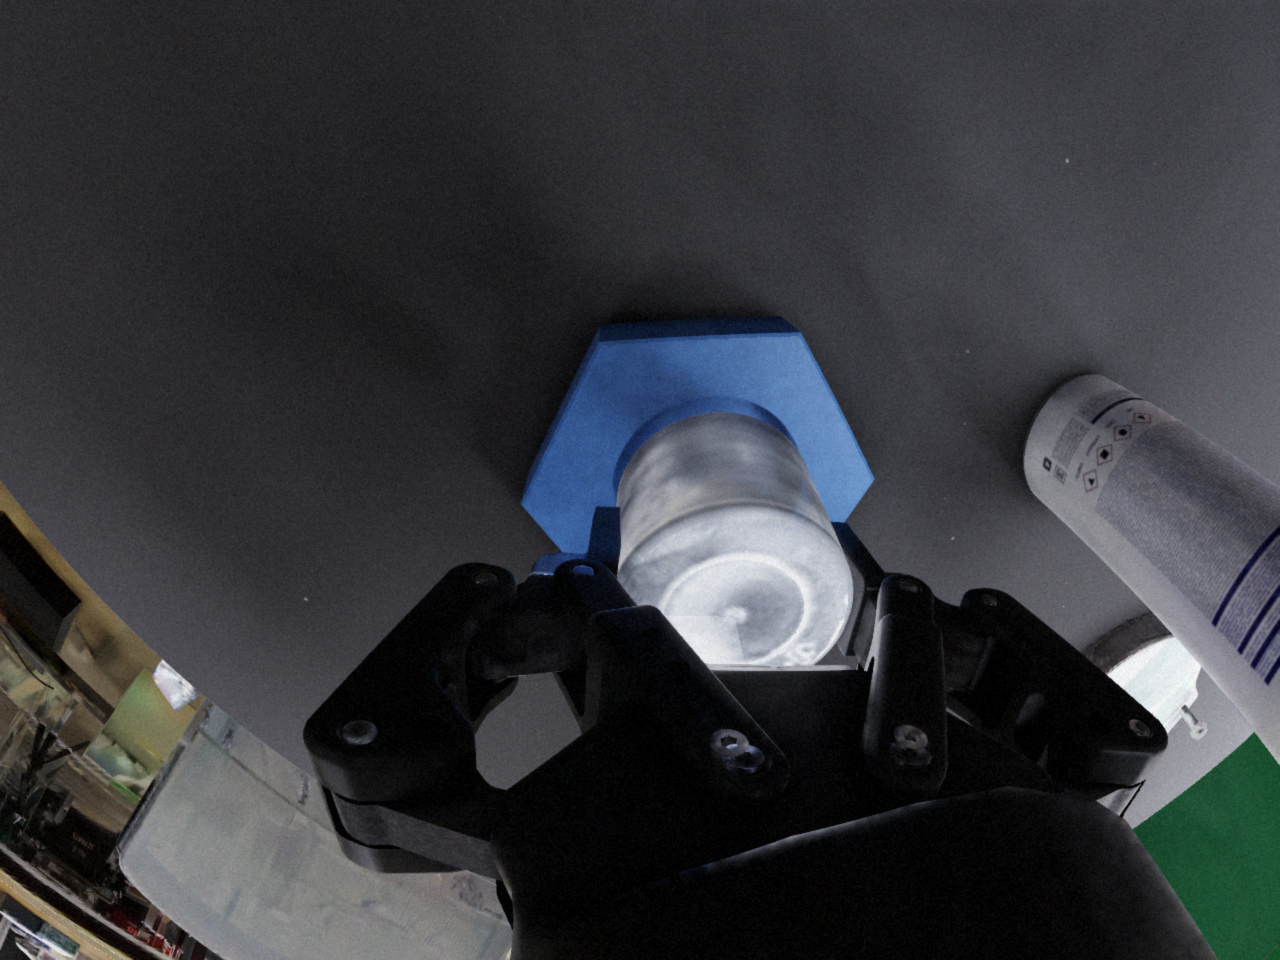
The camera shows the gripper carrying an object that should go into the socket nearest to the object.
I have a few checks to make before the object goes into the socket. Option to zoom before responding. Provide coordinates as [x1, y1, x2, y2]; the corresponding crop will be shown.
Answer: [520, 290, 930, 700]
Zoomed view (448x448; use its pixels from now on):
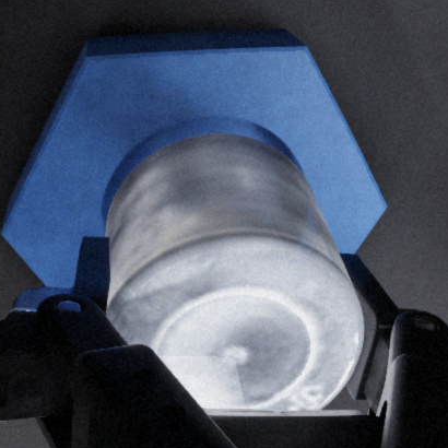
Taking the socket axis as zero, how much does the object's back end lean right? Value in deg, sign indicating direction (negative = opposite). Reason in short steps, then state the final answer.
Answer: Leading end at (207, 238)
50 mm back along its center line: (226, 362)
If it were straight, that would be at (240, 357)
The difference has a component of 14.7 px left
At about 4.69 px/mm, that's 14.7 / 4.69 = 3.1 mm
Its back end leans asin(3.1 / 50) = 4° that way, so its leading end points right
Answer: -4
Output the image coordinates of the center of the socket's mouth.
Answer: (201, 221)
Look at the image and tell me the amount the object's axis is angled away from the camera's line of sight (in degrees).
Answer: 32 degrees
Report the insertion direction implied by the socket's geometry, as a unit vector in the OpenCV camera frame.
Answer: [-0.05, -0.46, 0.88]
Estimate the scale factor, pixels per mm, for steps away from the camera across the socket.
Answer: 3.0
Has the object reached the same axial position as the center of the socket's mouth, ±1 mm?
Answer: No
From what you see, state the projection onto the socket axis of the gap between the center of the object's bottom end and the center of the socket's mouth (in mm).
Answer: 9.9 mm
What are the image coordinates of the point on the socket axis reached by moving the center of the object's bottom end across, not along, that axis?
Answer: (205, 238)
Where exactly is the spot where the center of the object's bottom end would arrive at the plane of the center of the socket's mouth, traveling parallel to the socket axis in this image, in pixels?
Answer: (202, 221)
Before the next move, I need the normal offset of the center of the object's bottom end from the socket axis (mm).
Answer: 0.4 mm
